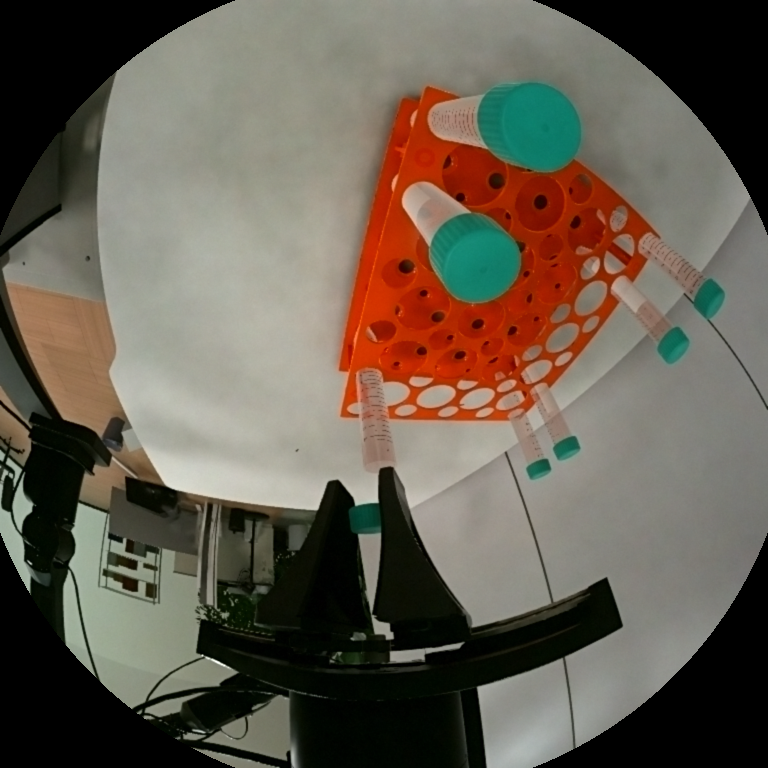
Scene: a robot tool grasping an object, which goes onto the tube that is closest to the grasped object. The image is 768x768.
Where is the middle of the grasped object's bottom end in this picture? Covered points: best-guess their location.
(370, 509)
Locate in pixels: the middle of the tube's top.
(380, 467)
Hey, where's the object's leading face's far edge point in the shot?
(372, 514)
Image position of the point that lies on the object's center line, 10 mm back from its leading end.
(373, 529)
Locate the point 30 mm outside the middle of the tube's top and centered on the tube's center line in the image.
(387, 525)
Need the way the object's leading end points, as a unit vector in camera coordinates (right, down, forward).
[-0.12, -0.76, 0.64]
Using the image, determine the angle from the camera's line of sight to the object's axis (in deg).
75°
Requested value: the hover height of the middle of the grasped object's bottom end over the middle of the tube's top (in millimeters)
21 mm
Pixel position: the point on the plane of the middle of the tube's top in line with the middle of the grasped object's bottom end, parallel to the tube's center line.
(366, 468)
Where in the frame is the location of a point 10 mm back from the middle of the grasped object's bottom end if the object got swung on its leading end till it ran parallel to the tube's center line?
(373, 529)
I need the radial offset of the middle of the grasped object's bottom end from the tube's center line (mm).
7 mm
